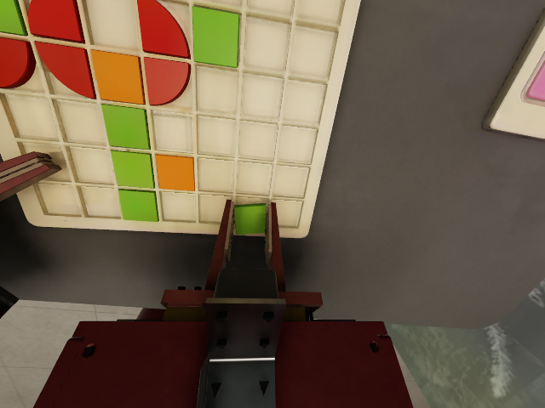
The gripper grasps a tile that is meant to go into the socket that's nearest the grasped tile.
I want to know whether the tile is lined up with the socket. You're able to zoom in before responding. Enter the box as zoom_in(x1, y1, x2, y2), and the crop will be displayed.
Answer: zoom_in(200, 160, 300, 260)
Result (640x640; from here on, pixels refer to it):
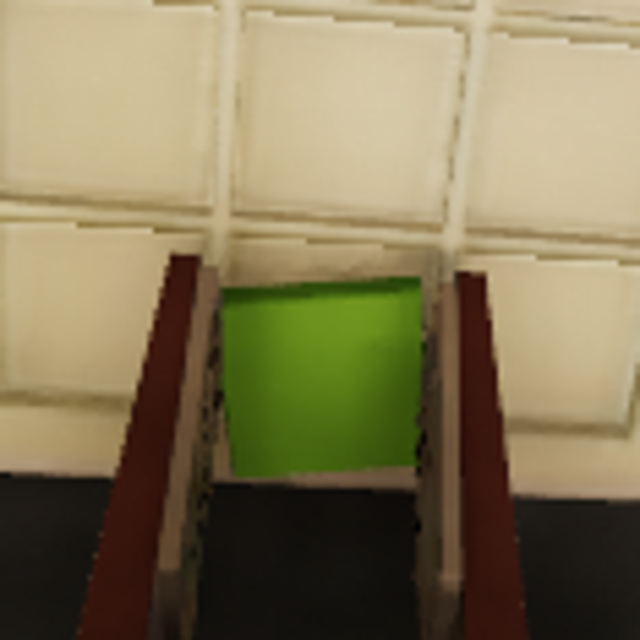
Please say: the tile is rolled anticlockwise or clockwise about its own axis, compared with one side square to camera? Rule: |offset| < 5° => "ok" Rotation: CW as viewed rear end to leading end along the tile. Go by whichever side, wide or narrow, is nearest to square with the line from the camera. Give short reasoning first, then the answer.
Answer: Across its leading end, its midline runs from (224, 378) to (425, 364)
Square to the camera, that would run from (224, 366) to (425, 376)
So it's rolled about 7° anticlockwise
Final answer: anticlockwise
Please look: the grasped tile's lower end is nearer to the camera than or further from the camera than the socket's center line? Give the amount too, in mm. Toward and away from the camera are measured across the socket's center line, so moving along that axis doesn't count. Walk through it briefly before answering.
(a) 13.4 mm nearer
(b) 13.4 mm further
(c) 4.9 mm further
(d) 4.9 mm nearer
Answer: Leading end at (325, 371), socket at (327, 335)
Gap along the axis ≈ 0.7 mm
Pushed straight in, it lands at (325, 368)
Its miss has a component of 33.6 px further from the camera
Scale that way ≈ 6.79 px/mm
Offset = 33.6 / 6.79 = 4.9 mm
Final answer: c
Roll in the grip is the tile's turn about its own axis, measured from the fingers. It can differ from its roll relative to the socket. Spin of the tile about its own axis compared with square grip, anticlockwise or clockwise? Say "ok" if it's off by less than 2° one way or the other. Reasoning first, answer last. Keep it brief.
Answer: Across its leading end, its midline runs from (224, 378) to (425, 364)
Square in the fingers, that would run from (224, 365) to (425, 377)
So it's rolled about 8° anticlockwise
Final answer: anticlockwise
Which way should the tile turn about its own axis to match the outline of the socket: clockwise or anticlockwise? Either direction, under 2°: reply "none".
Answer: clockwise
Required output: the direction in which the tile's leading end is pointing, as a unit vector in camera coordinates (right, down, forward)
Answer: [-0.07, -0.43, 0.90]
